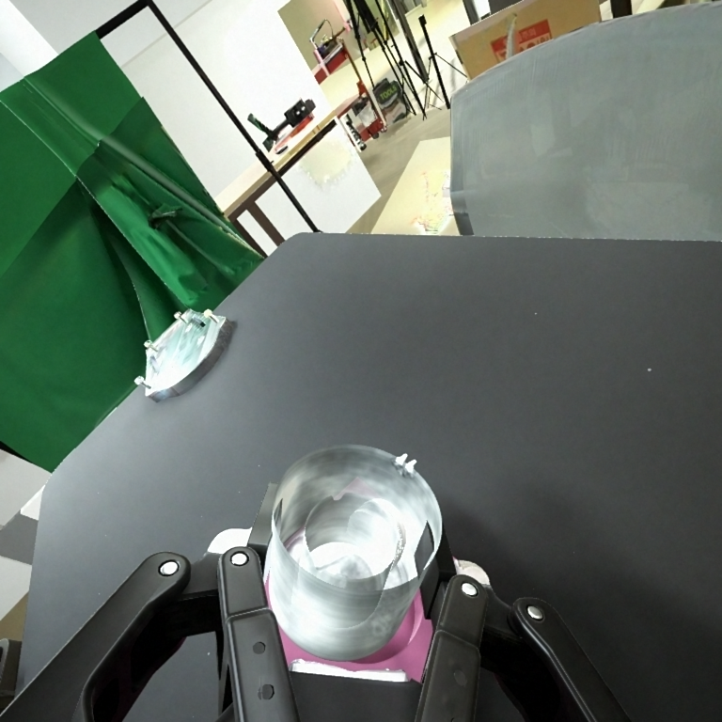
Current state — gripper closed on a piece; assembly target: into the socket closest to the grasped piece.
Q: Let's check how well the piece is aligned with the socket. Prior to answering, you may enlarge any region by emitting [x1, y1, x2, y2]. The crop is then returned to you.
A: [150, 412, 460, 722]
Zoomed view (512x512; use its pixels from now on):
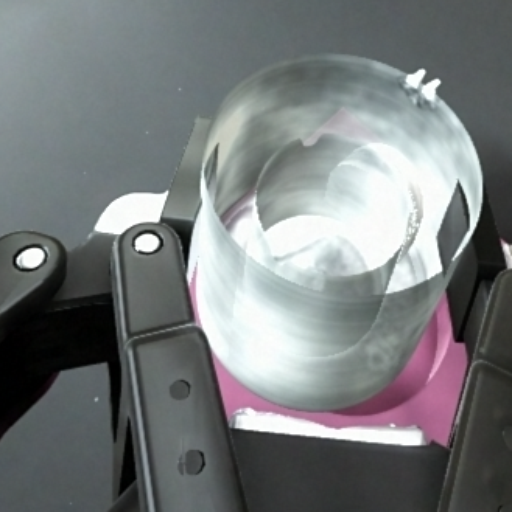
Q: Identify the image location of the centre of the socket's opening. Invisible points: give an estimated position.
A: (351, 289)
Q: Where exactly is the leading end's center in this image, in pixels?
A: (313, 280)
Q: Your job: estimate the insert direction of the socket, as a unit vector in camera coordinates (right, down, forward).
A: [-0.14, 0.77, 0.62]
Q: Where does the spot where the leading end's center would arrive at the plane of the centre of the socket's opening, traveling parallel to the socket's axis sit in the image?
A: (304, 315)
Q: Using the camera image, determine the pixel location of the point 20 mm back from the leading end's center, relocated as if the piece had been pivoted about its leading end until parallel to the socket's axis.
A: (322, 244)
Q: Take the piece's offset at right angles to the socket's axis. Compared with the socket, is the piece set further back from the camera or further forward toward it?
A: Further forward
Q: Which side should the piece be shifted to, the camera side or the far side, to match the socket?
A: The far side, 10.9 mm.
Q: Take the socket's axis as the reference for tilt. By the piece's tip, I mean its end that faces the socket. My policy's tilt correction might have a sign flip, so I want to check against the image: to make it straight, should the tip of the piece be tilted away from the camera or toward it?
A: The tip should be tilted away from the camera.
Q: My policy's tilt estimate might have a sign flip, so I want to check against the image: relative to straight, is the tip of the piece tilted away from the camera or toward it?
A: The tip is tilted toward the camera.
